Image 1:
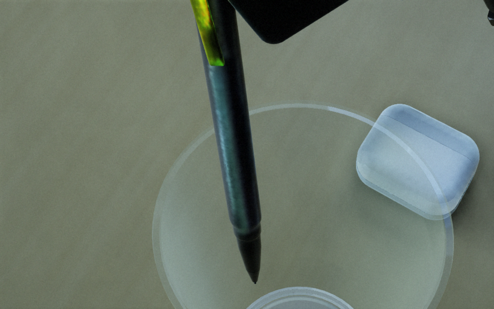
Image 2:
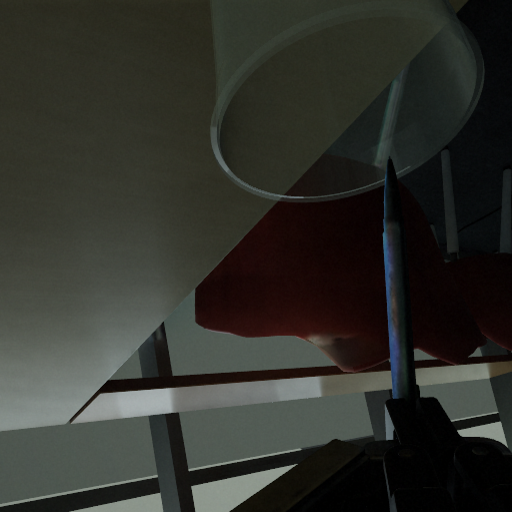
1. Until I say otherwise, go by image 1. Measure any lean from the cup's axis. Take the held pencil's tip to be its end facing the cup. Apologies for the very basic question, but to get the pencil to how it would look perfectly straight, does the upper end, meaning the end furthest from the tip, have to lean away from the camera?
No
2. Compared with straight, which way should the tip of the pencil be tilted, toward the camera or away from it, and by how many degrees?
Away from the camera, 9.0°
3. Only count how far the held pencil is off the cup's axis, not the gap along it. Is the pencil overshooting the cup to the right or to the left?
left
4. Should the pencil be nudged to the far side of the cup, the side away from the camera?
Yes
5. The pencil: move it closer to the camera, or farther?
Farther
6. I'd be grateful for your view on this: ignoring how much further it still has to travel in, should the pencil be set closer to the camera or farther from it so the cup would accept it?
farther
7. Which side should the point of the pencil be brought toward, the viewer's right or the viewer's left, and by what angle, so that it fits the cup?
The viewer's left, 4.0°
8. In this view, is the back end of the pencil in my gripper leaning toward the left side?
Yes
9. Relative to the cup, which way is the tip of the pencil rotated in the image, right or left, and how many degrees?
Right, 4.0 degrees
